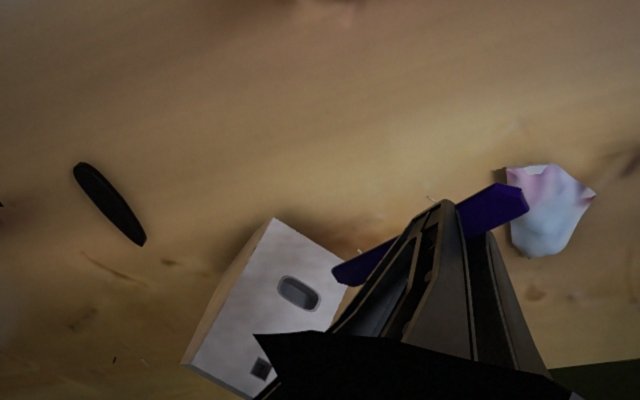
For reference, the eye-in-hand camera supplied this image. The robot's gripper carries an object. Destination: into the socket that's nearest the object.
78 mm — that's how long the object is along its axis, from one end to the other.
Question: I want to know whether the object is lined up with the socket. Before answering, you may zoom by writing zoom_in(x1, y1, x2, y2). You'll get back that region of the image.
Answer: zoom_in(260, 170, 430, 340)
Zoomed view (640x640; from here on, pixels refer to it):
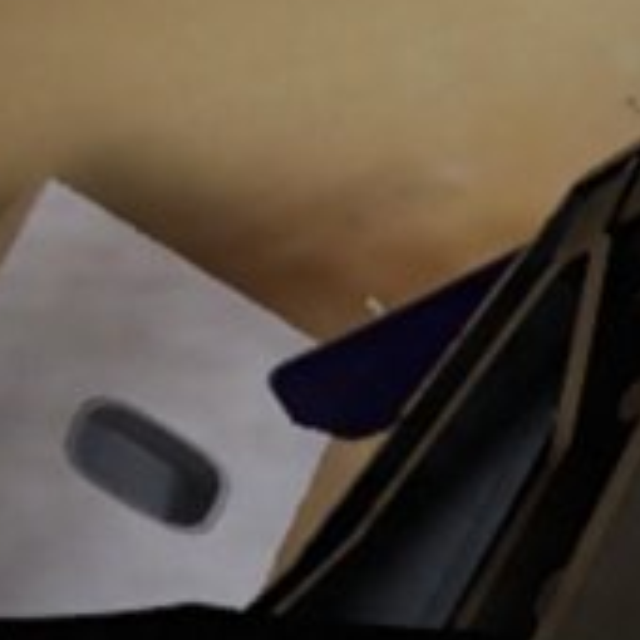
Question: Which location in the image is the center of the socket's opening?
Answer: (148,465)
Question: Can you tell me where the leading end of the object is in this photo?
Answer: (302,412)
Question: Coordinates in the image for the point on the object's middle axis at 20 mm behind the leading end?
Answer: (428,353)
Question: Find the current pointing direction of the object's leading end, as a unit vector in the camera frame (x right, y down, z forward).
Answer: [-0.49, 0.36, 0.79]
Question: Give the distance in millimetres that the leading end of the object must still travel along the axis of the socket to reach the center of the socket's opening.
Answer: 34 mm
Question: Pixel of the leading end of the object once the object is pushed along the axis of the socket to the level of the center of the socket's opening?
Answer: (173,460)
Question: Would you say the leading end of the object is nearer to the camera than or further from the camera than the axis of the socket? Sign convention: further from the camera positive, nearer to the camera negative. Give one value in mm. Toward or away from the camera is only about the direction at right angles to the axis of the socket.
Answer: +3
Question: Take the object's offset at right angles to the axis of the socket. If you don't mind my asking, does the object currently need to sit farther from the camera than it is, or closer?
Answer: closer
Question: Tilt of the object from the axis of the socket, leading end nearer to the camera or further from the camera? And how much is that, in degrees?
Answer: nearer, 10°
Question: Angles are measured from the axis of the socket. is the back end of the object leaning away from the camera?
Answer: yes
